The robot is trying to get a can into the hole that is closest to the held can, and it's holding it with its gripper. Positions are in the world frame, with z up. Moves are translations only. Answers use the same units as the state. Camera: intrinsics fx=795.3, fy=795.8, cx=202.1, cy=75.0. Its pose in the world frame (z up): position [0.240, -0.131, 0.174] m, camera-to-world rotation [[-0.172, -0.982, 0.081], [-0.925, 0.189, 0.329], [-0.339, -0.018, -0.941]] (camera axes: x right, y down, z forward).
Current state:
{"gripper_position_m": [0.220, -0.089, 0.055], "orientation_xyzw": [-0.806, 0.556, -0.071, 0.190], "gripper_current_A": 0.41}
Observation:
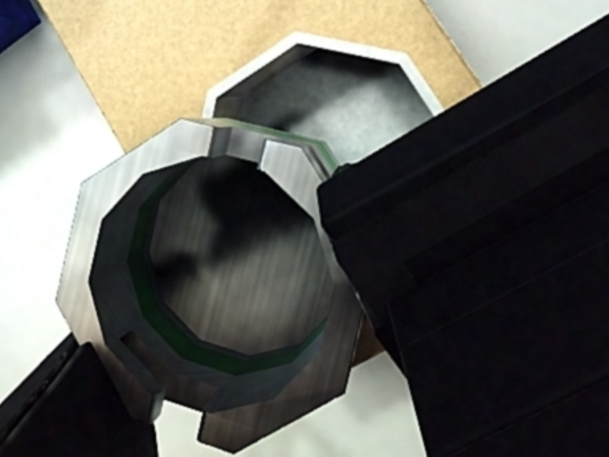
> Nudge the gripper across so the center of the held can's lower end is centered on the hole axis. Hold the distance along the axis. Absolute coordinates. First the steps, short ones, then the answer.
Now at [0.220, -0.089, 0.055]
Move by [0.010, -0.013, 0.000]
x: 0.220 + 0.010 = 0.230
y: -0.089 - 0.013 = -0.102
z: 0.055 + 0.000 = 0.055
So: [0.230, -0.102, 0.055]

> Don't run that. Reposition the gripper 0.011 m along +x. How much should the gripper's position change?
[0.011, 0.000, 0.000]
